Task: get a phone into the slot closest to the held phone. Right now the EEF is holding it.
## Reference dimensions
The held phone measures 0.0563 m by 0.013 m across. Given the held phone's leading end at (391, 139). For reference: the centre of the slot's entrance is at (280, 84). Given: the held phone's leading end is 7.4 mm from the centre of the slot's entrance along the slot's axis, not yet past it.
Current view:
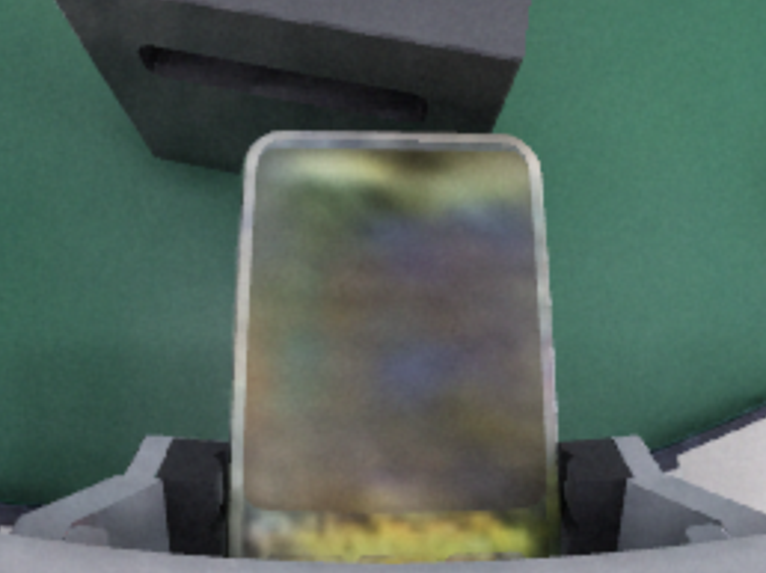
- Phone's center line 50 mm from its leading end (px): (393, 399)
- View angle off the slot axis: 69 deg
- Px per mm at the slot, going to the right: 5.0
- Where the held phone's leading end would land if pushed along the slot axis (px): (398, 104)
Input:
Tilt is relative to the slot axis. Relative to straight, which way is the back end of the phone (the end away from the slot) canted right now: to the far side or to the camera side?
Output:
Camera side
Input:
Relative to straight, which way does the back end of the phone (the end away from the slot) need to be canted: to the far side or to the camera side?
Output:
Far side
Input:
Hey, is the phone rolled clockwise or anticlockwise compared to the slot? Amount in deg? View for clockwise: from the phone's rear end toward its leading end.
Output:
0 deg
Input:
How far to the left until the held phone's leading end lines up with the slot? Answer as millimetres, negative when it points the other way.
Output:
23.6
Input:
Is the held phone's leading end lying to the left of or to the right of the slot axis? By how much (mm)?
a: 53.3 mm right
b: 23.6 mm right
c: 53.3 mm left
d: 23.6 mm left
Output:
b
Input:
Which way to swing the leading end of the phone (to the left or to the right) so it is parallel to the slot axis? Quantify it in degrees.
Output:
Right, 10 deg
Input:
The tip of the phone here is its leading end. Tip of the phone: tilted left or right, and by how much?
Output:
Left by 10°
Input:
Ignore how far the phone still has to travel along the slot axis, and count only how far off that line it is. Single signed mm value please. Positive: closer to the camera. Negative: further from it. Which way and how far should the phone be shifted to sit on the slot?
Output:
-3.1
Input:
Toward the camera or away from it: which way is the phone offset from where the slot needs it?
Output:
Toward
